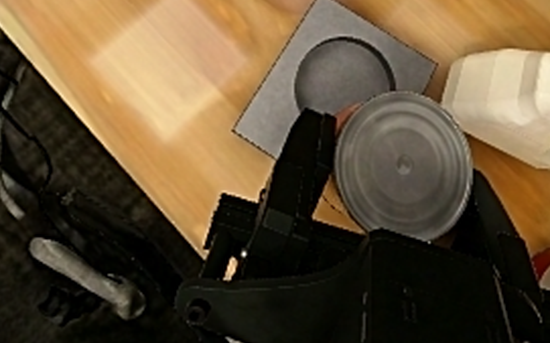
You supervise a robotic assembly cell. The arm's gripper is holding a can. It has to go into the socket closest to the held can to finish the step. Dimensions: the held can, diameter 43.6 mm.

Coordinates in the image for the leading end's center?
(362, 159)
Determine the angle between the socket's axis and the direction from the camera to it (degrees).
12°
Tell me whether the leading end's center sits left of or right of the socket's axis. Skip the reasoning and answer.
Right
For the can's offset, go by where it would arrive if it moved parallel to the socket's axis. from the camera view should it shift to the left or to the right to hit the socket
to the left
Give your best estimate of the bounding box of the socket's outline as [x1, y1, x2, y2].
[294, 36, 395, 143]
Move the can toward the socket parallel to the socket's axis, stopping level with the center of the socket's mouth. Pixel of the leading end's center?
(357, 158)
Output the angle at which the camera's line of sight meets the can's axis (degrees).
12°
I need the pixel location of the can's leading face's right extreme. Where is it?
(413, 159)
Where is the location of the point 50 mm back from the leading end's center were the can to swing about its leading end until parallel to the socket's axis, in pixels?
(394, 164)
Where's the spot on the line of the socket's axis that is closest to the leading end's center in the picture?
(350, 85)
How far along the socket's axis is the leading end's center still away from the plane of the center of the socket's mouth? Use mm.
Unclear when looking along the axis: roughly 9 to 33 mm. A look from the side would settle it.
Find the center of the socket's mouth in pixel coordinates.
(345, 87)
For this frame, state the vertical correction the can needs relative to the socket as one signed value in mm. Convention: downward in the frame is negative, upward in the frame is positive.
+30.1 mm
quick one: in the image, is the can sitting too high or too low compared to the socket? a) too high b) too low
b
